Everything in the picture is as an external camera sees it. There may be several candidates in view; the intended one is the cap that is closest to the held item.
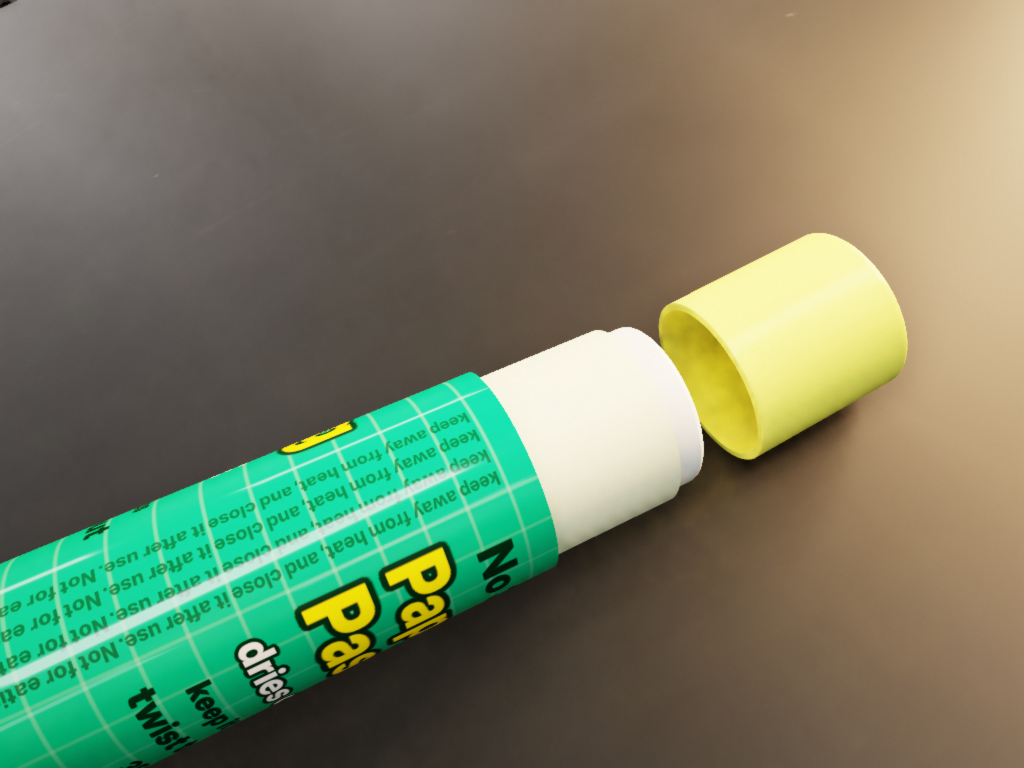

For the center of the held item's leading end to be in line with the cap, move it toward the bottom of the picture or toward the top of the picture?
Down

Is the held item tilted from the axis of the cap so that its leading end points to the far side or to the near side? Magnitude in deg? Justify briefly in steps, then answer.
If it were straight, the held item would be seen about 72° from end-on
It's seen about 66° from end-on
Its tail end leans 72 - 66 = 6° to the near side, so its leading end points to the far side
Answer: Far side, 6 degrees

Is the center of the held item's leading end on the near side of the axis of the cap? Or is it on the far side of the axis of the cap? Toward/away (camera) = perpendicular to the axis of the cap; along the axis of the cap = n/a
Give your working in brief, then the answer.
Leading end at (655, 403), cap at (706, 382)
Gap along the axis ≈ 15.3 mm
Pushed straight in, it lands at (741, 357)
Its miss has a component of 42.5 px to the near side
Scale that way ≈ 2.44 px/mm
Offset = 42.5 / 2.44 = 17.4 mm
Answer: Near side
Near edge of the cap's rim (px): (736, 367)
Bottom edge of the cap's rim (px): (747, 453)
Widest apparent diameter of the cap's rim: 161 px
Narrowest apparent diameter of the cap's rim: 59 px
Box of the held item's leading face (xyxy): [612, 325, 706, 480]
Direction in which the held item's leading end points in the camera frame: [0.89, -0.37, 0.25]
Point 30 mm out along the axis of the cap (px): (555, 463)
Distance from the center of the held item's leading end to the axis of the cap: 17.4 mm
